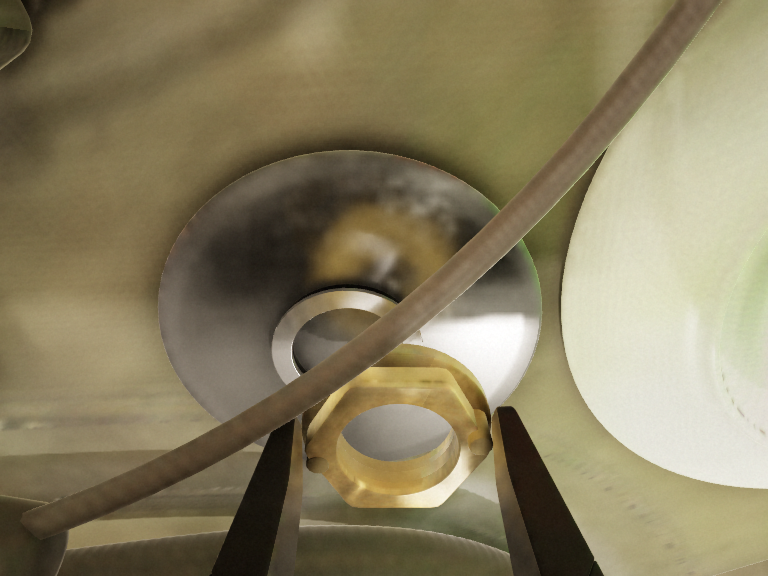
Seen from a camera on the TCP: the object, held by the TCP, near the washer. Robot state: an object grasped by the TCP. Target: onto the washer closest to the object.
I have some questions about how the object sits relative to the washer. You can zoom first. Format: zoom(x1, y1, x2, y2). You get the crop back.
zoom(140, 116, 600, 576)
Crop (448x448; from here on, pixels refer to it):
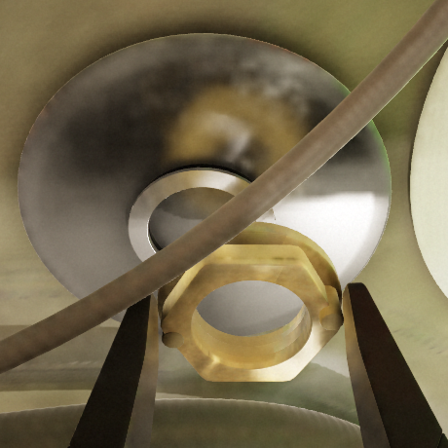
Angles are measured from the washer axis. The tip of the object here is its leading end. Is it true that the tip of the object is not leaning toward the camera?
Yes
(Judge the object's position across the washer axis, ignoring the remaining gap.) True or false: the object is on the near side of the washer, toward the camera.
True
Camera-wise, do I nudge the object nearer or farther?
farther
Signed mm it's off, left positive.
-12.6 mm
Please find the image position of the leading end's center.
(249, 295)
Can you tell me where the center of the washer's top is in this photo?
(202, 232)
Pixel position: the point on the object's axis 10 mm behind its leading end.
(250, 324)
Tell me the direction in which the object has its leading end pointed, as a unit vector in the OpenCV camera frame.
[-0.02, -0.48, 0.88]
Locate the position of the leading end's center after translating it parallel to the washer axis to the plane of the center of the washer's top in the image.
(244, 223)
